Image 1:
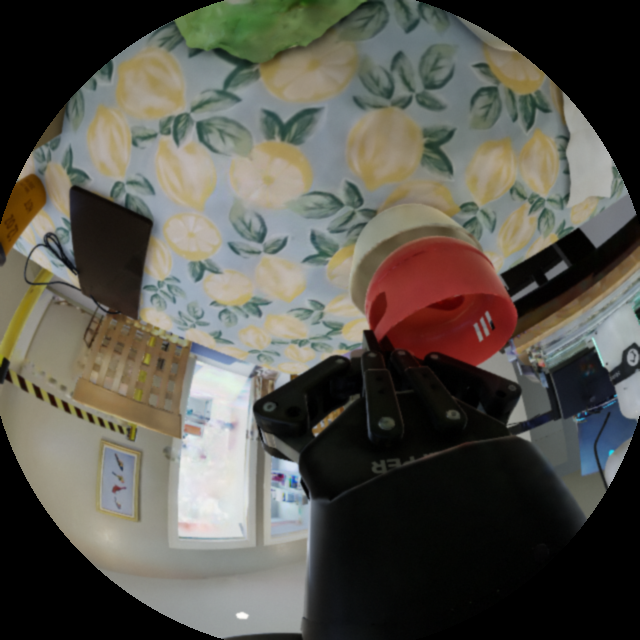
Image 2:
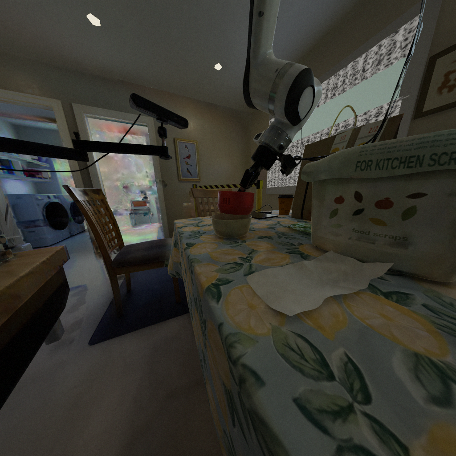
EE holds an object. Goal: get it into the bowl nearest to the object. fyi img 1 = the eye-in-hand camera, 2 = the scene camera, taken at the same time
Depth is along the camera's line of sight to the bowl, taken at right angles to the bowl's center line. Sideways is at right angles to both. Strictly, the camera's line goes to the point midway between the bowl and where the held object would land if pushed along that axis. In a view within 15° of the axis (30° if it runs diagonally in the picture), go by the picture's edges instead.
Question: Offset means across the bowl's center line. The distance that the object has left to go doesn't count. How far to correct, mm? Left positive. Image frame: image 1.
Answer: 5.5 mm
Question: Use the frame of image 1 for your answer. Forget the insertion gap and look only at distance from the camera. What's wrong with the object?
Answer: Too close to the camera.
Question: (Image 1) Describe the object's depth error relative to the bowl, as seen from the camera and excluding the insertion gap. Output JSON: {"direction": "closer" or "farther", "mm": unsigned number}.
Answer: {"direction": "closer", "mm": 12.3}
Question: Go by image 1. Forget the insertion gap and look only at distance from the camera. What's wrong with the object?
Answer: Too close to the camera.
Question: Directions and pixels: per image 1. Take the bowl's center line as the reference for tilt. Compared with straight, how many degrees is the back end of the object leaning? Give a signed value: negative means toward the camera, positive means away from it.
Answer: -5°
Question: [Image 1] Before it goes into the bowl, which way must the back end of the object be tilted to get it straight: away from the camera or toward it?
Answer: The back end must be tilted 5° away from the camera.
